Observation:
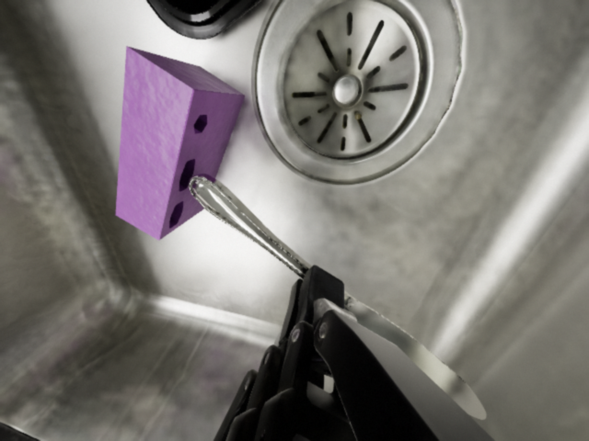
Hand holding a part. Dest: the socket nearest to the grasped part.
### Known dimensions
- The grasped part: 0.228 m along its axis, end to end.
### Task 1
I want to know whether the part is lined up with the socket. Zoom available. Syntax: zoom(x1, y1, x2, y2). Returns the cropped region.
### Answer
zoom(180, 140, 330, 290)
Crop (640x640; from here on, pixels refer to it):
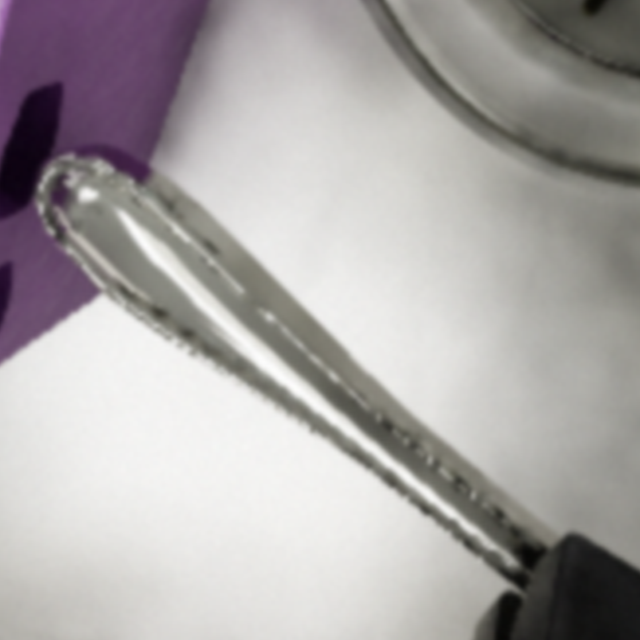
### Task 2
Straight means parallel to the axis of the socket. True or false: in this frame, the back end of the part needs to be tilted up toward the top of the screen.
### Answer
True
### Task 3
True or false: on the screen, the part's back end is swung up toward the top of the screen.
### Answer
False
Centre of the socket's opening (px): [28, 153]
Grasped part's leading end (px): [50, 168]
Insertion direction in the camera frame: [-0.85, -0.53, -0.06]
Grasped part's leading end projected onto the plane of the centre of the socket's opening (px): [30, 156]
